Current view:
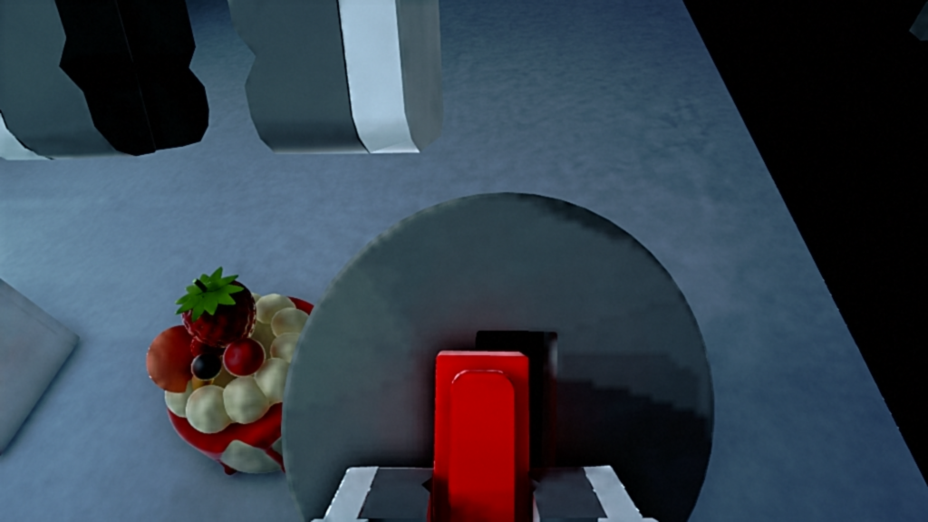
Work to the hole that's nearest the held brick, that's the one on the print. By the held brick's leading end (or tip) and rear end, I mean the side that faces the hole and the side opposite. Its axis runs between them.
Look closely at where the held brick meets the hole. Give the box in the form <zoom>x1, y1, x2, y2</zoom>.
<zoom>330, 232, 620, 522</zoom>
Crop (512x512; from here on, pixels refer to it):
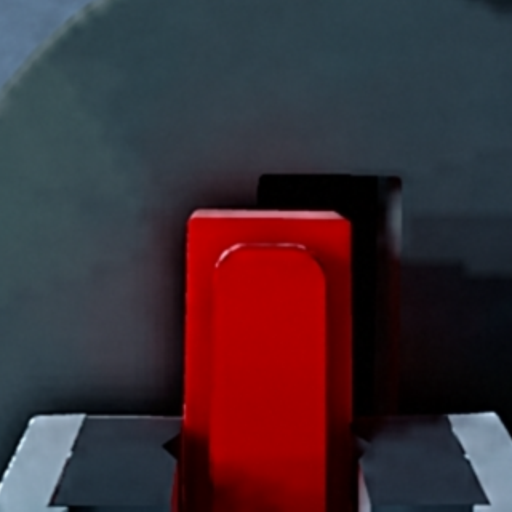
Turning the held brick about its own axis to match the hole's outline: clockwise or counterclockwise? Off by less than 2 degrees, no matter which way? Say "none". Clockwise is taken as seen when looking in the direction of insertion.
none
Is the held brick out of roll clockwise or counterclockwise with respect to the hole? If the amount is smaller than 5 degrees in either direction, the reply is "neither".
neither
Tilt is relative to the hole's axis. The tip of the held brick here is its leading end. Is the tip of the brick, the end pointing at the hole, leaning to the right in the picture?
Yes
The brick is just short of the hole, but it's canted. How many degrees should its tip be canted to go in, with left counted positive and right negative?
+10°
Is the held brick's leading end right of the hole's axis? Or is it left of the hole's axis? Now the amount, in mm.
left, 7.7 mm
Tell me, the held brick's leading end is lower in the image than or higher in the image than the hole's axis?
lower
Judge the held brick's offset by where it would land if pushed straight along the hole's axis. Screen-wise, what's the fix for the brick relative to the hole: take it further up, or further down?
Take it further up on the screen.
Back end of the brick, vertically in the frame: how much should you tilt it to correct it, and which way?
4°, down
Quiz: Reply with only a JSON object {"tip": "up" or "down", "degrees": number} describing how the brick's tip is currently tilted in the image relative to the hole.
{"tip": "down", "degrees": 4}
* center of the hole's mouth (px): [327, 320]
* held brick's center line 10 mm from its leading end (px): [268, 385]
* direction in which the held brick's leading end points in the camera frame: [0.00, 0.13, 0.99]
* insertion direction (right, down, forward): [-0.17, 0.06, 0.98]
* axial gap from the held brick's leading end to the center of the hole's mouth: 2.7 mm
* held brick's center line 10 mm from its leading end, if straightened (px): [286, 393]
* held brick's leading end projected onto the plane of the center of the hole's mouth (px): [260, 353]
